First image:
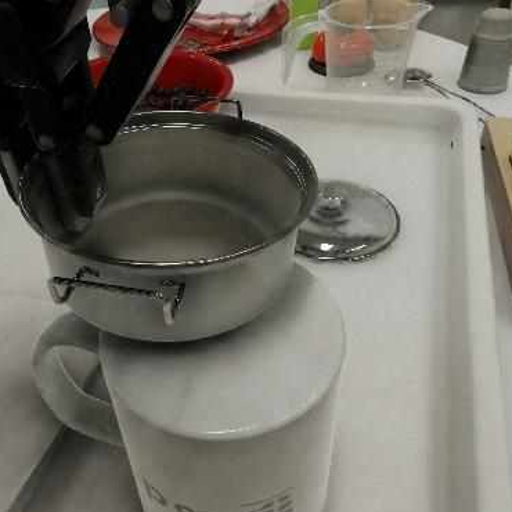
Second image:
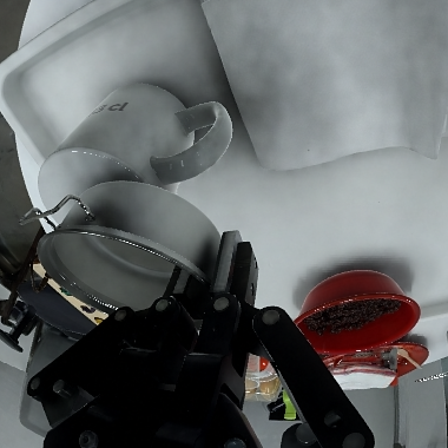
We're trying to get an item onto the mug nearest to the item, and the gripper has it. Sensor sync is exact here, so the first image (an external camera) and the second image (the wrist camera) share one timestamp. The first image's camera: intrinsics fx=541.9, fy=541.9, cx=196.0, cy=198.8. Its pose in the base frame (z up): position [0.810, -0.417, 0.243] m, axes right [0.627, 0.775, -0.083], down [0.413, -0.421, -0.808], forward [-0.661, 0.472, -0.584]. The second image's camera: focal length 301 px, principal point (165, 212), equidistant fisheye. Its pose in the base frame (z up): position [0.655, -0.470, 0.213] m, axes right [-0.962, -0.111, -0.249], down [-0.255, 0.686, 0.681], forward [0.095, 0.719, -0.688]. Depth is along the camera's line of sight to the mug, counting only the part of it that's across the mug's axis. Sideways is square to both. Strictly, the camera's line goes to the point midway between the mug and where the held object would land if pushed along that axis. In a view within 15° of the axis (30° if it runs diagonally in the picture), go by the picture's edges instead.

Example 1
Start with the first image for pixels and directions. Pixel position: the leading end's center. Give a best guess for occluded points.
(172, 258)

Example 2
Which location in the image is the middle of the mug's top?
(219, 321)

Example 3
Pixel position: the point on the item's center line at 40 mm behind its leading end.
(168, 166)

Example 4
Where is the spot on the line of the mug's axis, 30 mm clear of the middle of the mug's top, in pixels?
(214, 255)

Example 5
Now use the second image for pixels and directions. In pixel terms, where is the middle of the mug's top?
(96, 209)

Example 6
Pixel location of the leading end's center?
(147, 234)

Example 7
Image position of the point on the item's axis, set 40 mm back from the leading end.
(124, 295)

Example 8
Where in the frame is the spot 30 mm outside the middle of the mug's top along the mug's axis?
(73, 247)

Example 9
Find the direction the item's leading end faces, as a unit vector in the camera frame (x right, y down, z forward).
[0.27, -0.74, 0.62]

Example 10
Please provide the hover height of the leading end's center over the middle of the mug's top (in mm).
4 mm

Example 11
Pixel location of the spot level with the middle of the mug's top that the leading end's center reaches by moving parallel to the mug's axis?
(149, 230)

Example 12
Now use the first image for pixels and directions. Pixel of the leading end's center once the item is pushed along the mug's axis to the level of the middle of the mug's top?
(173, 265)

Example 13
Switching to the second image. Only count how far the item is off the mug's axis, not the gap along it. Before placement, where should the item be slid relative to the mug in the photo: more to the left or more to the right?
It should be slid more to the left.

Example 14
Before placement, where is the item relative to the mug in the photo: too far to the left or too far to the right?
It's too far to the right.

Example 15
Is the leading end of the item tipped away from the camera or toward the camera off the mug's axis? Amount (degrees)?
toward, 5.2°

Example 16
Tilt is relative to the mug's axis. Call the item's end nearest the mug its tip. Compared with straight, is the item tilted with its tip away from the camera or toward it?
It's tilted with its tip toward the camera.

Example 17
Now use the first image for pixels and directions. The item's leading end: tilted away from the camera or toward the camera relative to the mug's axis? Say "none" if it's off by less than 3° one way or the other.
none

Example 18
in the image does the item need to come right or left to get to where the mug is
right
